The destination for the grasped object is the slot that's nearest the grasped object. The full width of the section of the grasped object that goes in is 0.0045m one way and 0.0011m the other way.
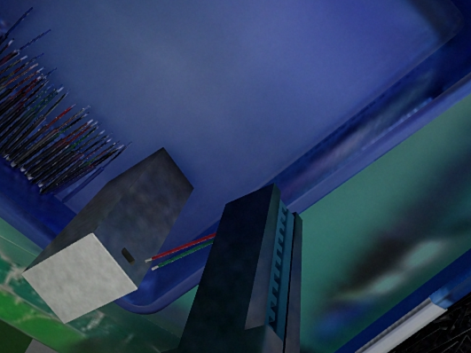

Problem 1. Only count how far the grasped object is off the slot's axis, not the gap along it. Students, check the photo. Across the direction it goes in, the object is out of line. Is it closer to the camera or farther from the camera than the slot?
Closer
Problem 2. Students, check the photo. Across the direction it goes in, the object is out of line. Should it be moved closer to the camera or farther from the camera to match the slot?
Farther
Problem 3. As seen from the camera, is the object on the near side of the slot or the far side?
near
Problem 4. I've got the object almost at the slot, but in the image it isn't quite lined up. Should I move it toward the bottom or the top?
top
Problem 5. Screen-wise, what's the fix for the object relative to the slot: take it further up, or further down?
Take it further up on the screen.
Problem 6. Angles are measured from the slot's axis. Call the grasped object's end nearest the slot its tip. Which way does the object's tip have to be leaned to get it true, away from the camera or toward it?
Toward
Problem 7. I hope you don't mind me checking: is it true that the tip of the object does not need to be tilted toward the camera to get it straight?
No
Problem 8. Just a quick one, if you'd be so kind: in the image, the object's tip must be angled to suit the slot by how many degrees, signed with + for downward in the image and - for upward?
+3°
